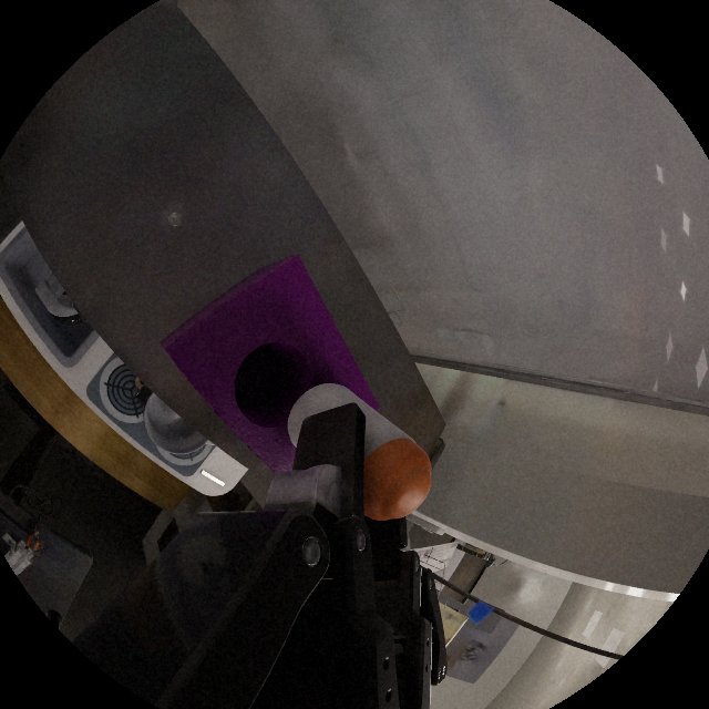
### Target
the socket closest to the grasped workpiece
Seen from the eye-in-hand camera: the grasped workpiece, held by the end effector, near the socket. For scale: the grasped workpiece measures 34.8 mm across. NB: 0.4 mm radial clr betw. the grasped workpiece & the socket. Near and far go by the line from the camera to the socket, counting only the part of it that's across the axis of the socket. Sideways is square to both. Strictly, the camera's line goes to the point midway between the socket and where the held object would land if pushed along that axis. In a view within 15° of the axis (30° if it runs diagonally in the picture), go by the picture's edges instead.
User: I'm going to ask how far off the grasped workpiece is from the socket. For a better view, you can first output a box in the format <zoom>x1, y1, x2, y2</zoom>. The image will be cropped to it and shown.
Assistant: <zoom>120, 220, 510, 610</zoom>
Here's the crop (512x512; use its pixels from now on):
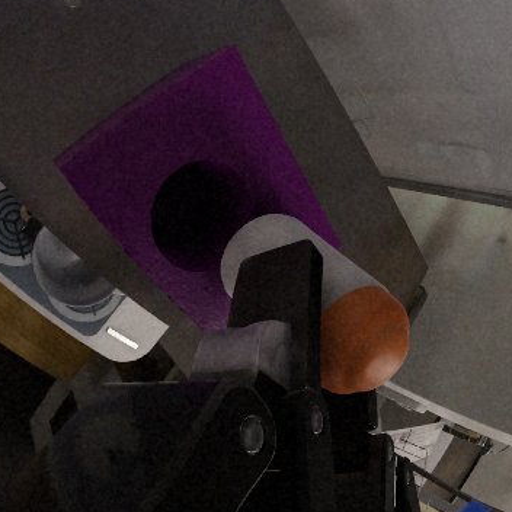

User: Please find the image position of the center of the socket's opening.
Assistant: (204, 217)

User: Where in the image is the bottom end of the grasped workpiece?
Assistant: (265, 258)

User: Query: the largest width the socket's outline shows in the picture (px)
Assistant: 114

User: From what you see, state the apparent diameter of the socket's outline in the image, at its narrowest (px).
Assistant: 99

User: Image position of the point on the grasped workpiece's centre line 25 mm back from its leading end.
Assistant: (304, 295)

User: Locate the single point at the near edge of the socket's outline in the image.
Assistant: (156, 193)

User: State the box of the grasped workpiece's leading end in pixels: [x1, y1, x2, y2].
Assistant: [219, 213, 305, 300]

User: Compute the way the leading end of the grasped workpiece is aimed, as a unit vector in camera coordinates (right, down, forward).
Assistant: [-0.55, -0.26, 0.80]

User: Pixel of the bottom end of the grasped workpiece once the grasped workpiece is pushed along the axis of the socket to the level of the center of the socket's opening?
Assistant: (258, 255)

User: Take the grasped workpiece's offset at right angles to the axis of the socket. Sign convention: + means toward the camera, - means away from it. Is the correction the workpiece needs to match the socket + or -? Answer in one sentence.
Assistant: The correction is +.

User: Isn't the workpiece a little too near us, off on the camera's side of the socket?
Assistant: No

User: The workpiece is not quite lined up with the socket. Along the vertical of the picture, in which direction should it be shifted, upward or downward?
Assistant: Upward

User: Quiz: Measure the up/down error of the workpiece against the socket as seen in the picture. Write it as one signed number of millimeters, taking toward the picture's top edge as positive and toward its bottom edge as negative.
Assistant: -4.1 mm

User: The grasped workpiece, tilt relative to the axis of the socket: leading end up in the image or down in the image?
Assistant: up

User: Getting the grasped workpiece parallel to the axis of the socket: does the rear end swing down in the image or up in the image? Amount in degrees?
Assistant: 12° up

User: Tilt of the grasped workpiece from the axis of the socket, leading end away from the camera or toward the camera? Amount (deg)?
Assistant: 3° away
